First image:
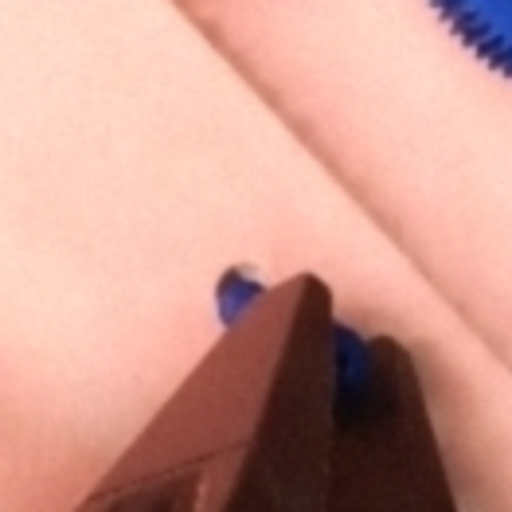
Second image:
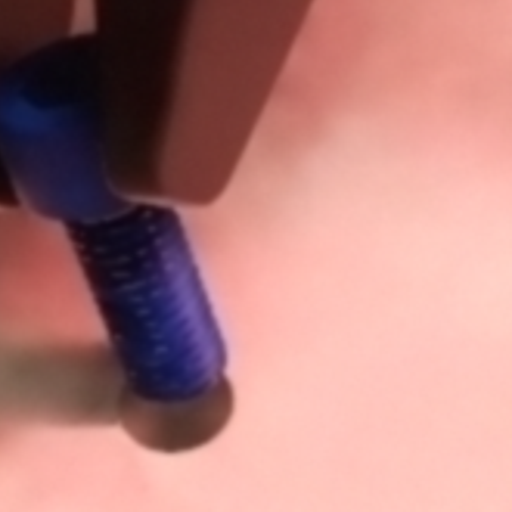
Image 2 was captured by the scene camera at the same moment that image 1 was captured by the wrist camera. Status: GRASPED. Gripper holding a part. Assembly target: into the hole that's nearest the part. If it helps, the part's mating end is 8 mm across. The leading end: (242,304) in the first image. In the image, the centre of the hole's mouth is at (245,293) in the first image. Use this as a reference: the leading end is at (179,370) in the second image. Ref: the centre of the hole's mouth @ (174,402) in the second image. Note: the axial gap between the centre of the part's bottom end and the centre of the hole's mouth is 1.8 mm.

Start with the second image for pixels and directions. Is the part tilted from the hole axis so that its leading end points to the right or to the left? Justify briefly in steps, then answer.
Leading end at (179,370)
20 mm back along its center line: (101,168)
If it were straight, that would be at (151,207)
The difference has a component of 43.0 px to the left
At about 14.23 px/mm, that's 43.0 / 14.23 = 3.0 mm
Its rear end leans asin(3.0 / 20) = 9° that way, so its leading end points to the right
Answer: Right
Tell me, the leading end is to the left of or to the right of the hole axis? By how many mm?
0.7 mm right
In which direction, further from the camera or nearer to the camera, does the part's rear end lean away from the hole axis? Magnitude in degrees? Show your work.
If it were straight, the part would be seen about 35° from end-on
It's seen about 51° from end-on
Its rear end leans 51 - 35 = 16° further from the camera, so its leading end points nearer to the camera
Answer: 16° further
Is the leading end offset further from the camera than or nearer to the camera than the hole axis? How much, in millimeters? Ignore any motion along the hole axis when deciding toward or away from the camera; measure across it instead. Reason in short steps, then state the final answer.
The second image: leading end at (179,370), hole at (174,402)
The first image: leading end at (242,304), hole at (245,293)
Let g be the gap along the axis, d the offset away from the second image's camera, and s the offset to the right in the second image
s ≈ 0.7 mm
In the second image it looks 2.4 mm out along the axis: 0.56 g + 0.83 d = 2.4
In the first image it looks 1.6 mm across the axis (down is positive): 1.0 d - 0.1 s = 1.6
Solving: g = 1.8 mm, d = 1.7 mm
Answer: 1.7 mm further
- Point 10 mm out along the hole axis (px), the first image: (266,294)
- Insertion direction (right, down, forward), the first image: [-0.31, 0.10, 0.94]
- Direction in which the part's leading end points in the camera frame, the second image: [0.33, 0.86, 0.40]
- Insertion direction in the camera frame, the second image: [0.17, 0.75, 0.64]
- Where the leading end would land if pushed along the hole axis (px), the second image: (181,383)
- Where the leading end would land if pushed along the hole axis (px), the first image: (239,304)
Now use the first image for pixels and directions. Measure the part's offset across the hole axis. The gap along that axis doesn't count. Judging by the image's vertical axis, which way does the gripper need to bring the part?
Up
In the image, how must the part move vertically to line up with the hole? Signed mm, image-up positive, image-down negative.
+1.6 mm
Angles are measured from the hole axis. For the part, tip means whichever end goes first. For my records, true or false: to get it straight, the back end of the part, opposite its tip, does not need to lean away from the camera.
True
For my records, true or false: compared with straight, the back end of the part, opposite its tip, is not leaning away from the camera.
False
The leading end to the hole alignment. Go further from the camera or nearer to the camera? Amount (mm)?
0.9 mm further
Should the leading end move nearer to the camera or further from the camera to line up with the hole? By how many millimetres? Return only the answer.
0.9 mm further
